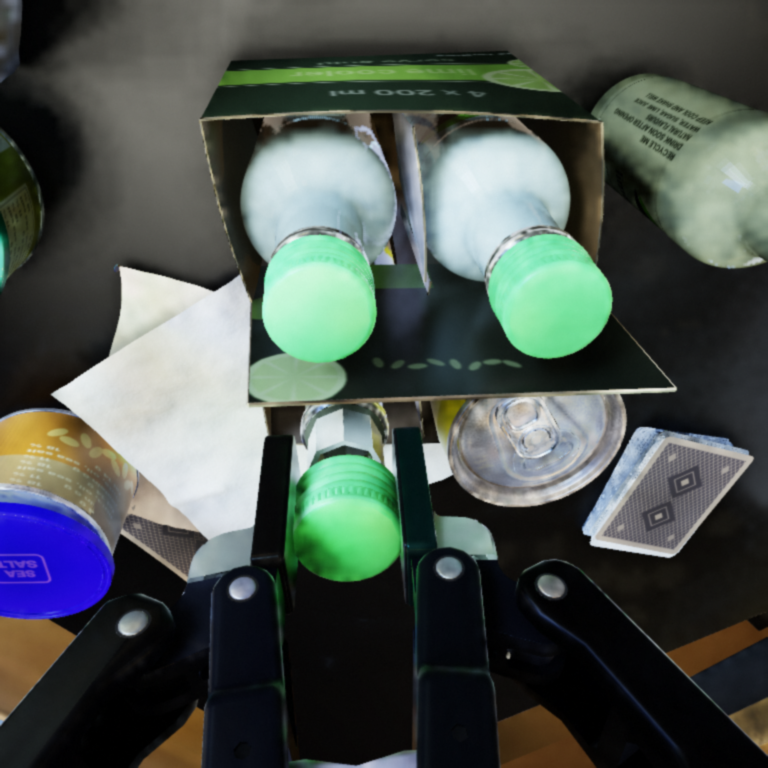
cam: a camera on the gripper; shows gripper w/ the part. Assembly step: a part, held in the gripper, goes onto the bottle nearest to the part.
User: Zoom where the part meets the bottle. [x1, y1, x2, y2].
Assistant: [160, 340, 410, 590]
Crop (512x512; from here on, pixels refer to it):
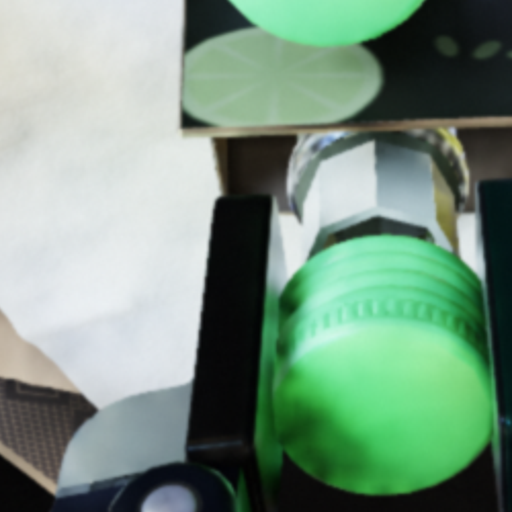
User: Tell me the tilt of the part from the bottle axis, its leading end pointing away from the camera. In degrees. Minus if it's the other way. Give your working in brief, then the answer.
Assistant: Leading end at [384, 316]
10 mm back along its center line: [385, 372]
If it were straight, that would be at [386, 378]
The difference has a component of 5.9 px towards the camera
At about 6.3 px/mm, that's 5.9 / 6.3 = 0.9 mm
Its rear end leans asin(0.9 / 10) = 5° that way, so its leading end points away from the camera
Answer: 5
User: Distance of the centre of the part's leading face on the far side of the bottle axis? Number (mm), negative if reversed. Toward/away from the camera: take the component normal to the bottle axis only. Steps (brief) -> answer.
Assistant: Leading end at [384, 316], bottle at [381, 267]
Gap along the axis ≈ 13.3 mm
Pushed straight on, it lands at [381, 243]
Its miss has a component of 24.1 px towards the camera
Scale that way ≈ 5.93 px/mm
Offset = 24.1 / 5.93 = 4.1 mm
Answer: -4.1
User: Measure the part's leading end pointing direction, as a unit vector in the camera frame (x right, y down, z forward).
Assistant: [-0.06, -0.48, 0.88]
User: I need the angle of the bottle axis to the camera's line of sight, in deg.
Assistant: 42
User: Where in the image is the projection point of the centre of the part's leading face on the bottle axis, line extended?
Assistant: [384, 341]
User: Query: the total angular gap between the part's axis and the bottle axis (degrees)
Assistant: 5
